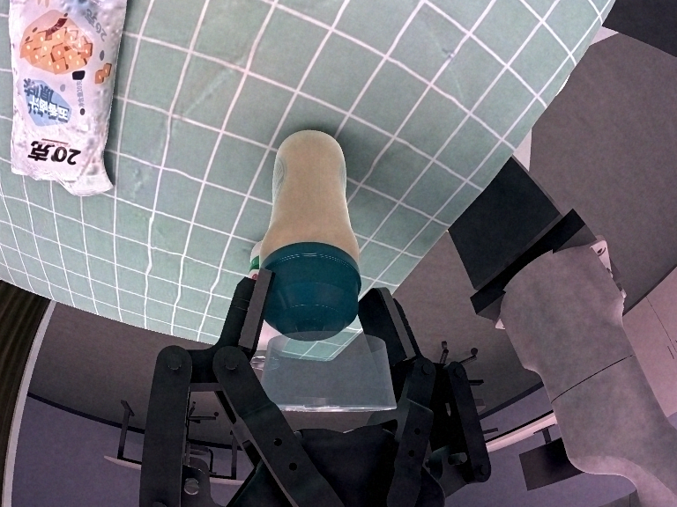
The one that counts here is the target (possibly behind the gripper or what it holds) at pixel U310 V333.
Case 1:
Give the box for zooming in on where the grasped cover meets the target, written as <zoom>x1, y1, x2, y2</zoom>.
<zoom>230, 280, 420, 470</zoom>
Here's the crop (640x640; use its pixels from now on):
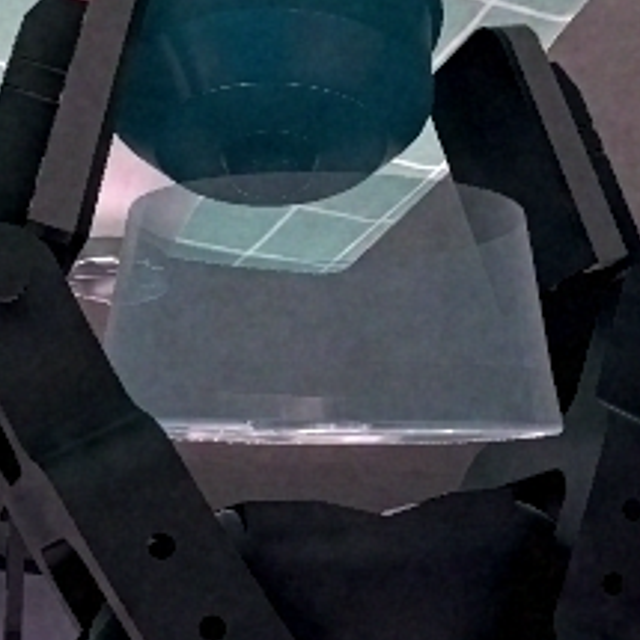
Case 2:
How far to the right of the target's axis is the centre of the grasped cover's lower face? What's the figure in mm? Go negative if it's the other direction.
6.4
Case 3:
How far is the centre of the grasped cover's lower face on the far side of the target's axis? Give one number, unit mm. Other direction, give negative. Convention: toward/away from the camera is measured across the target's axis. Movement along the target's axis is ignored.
0.1
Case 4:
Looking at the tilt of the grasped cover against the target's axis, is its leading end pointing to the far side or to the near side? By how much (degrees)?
Near side, 15 degrees
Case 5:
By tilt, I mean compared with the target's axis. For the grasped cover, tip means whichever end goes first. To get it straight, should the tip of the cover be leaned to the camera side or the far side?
Lean it 15° to the far side.
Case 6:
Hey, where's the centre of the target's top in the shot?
[271, 181]
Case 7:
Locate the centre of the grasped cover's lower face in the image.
[326, 224]
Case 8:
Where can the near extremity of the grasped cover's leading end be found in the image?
[325, 170]
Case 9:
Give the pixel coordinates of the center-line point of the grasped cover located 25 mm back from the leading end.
[325, 428]
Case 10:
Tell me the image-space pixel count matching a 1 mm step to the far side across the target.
4.0
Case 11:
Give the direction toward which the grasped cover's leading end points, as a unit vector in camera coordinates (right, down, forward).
[-0.01, -0.87, 0.49]
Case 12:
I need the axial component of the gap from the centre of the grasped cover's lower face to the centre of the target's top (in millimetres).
6.4 mm
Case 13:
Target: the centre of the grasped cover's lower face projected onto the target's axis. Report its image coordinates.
[273, 226]
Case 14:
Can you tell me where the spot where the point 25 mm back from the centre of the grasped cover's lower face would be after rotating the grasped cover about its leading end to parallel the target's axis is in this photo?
[340, 419]
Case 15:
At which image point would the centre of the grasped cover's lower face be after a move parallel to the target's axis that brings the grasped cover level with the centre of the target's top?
[323, 179]
